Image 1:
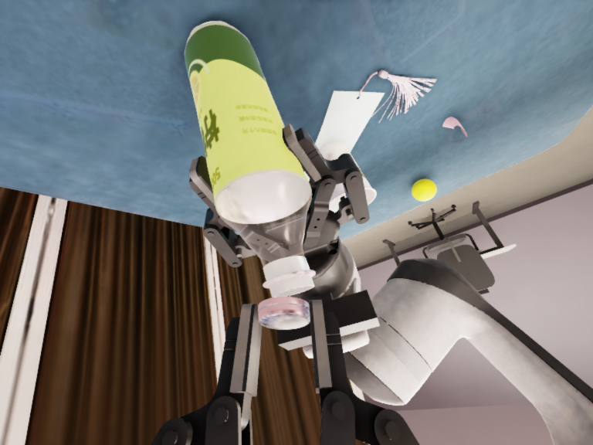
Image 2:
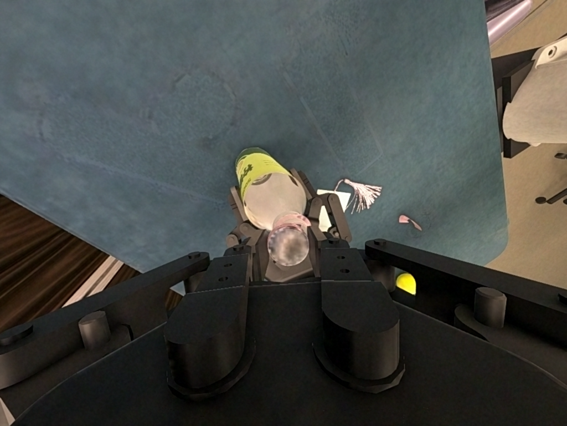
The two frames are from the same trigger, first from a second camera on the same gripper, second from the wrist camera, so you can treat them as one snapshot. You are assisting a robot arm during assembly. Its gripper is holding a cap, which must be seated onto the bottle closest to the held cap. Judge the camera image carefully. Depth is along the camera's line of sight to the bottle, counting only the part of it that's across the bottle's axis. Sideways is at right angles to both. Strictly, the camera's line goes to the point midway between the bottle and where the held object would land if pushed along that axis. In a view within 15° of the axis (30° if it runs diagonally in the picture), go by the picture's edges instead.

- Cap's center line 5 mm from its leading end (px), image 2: [287, 244]
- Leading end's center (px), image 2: [287, 242]
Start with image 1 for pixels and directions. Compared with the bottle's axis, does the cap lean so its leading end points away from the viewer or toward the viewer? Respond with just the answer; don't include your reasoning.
Away
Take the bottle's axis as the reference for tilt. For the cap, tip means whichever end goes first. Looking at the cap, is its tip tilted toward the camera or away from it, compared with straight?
away
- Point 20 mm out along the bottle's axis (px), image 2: [303, 253]
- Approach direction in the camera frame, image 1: [-0.25, -0.88, 0.40]
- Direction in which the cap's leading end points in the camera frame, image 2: [0.02, -0.17, 0.98]
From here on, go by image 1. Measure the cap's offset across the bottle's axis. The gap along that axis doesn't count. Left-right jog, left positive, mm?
-7.0 mm
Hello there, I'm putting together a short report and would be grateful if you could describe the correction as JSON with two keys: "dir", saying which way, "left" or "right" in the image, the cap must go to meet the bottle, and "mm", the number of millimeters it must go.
{"dir": "right", "mm": 7.0}
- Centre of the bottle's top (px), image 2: [295, 237]
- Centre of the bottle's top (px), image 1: [293, 292]
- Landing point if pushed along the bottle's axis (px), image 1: [281, 295]
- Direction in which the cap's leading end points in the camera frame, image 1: [-0.03, -0.76, 0.65]
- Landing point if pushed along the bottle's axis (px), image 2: [285, 237]
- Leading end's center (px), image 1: [284, 306]
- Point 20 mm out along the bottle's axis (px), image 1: [302, 330]
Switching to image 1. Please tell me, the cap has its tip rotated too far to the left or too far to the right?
Too far to the right.
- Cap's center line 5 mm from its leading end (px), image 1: [283, 316]
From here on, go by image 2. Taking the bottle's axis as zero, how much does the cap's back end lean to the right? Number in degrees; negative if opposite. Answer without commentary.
-6.3
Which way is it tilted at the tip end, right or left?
right
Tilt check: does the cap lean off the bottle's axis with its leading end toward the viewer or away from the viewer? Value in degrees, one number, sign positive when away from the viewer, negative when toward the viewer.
19.5
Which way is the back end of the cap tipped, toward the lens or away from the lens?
Toward the lens
